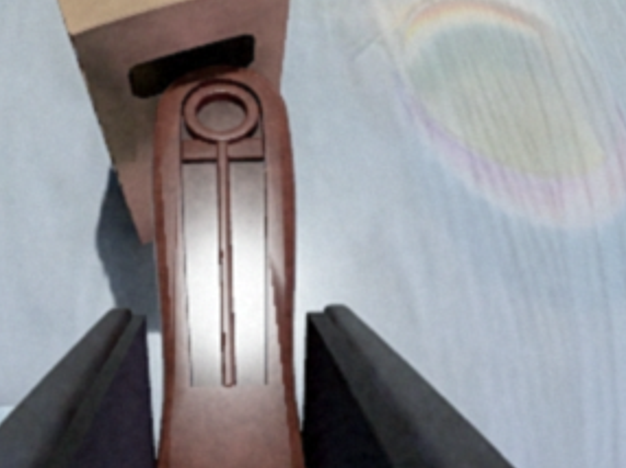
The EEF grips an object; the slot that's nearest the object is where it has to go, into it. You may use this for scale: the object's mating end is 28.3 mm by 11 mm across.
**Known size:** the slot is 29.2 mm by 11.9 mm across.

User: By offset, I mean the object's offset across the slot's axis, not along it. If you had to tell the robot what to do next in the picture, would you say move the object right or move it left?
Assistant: I'd say move it left.

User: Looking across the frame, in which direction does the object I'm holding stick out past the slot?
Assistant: To the right.

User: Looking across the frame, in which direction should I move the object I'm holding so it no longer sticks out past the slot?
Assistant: To the left.

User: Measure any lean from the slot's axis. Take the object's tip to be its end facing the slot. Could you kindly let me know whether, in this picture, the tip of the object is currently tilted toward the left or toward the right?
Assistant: The tip is tilted toward the right.

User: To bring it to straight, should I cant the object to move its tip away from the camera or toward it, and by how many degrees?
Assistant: Tip toward the camera, 6°

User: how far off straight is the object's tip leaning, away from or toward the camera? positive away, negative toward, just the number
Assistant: +6°

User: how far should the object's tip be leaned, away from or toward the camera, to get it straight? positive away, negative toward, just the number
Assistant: -6°

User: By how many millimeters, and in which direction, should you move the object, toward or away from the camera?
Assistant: 5.6 mm toward the camera

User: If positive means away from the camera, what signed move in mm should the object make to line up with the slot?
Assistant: -5.6 mm

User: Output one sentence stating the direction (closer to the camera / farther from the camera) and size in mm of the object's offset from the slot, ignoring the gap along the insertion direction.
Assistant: The object is 5.6 mm farther from the camera.
